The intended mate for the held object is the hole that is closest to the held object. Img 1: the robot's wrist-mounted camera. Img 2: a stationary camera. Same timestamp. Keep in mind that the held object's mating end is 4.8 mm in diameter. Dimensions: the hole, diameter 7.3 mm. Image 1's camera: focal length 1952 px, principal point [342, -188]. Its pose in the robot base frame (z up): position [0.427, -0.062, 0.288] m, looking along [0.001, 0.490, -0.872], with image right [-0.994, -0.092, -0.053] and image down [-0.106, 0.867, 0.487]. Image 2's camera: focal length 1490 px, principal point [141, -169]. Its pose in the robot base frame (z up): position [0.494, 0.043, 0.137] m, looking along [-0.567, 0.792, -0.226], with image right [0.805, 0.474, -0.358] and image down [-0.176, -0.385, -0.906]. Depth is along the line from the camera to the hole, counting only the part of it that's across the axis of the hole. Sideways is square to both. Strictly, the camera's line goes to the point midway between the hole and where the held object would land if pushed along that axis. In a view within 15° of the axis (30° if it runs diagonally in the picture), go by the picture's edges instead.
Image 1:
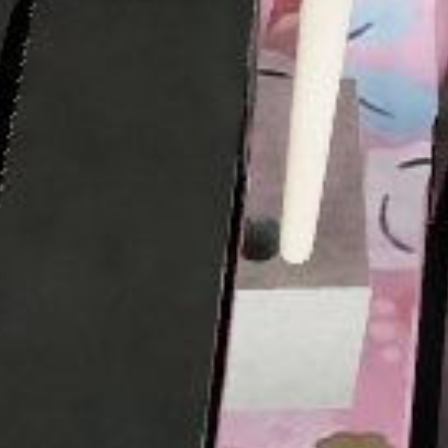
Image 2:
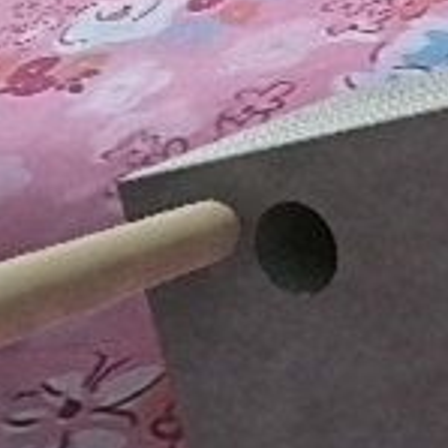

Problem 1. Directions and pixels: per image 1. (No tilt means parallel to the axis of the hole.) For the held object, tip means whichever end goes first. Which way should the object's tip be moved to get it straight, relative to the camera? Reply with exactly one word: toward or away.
toward

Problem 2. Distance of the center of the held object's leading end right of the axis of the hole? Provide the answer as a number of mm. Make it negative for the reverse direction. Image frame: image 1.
5.4

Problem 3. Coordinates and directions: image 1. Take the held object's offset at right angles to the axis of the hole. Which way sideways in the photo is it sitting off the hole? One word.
right

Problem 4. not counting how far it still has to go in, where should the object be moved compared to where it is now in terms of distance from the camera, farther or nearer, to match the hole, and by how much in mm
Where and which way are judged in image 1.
farther, 2.4 mm

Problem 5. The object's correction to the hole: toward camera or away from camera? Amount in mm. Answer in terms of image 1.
Away from camera, 2.4 mm.

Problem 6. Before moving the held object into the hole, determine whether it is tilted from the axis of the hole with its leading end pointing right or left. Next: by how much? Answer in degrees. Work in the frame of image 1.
left, 0.4°
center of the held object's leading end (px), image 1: [295, 251]
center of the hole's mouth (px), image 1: [258, 238]
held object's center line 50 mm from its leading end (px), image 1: [316, 82]
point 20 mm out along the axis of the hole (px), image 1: [263, 168]
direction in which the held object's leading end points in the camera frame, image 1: [-0.07, 0.58, 0.81]
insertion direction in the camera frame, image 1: [-0.07, 0.63, 0.77]
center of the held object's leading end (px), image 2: [220, 226]
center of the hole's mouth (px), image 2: [295, 248]
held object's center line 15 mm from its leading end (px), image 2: [105, 267]
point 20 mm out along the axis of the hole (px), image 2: [149, 328]
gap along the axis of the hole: 1.6 mm
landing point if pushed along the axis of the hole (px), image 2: [231, 221]
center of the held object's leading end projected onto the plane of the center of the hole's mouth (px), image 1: [294, 256]

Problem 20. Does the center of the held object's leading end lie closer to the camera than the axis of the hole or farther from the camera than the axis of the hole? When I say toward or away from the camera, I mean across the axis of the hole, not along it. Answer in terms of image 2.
farther

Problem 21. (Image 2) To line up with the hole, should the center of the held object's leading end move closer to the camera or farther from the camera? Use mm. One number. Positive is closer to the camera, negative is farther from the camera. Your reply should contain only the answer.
4.3
